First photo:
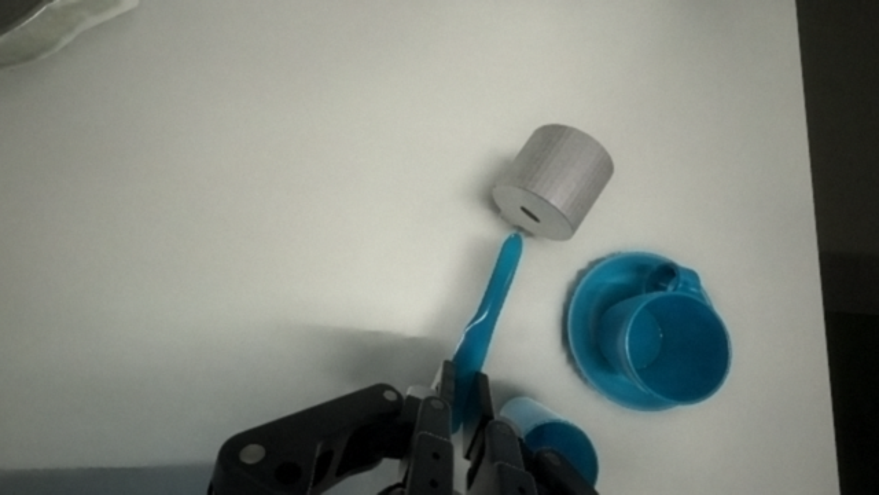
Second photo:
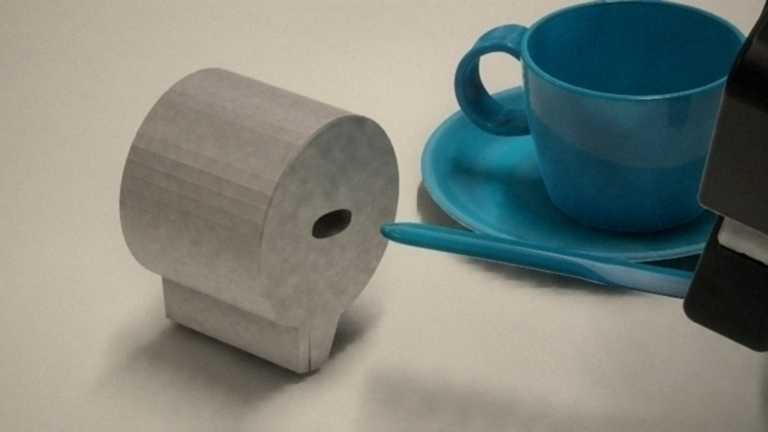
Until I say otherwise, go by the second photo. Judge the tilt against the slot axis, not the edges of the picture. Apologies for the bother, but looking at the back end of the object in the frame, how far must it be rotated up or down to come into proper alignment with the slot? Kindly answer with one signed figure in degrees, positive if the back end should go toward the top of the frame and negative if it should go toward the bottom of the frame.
-9°
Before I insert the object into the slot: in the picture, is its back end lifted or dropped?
Lifted
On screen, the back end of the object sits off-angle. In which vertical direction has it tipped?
Up
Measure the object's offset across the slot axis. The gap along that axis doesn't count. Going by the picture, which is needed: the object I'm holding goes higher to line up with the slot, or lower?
lower
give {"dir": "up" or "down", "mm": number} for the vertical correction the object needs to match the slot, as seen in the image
{"dir": "down", "mm": 3.0}
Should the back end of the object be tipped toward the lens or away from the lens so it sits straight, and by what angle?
Toward the lens, 9°
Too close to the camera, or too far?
Too close.
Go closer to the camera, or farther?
Farther.
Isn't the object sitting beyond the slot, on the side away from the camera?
No
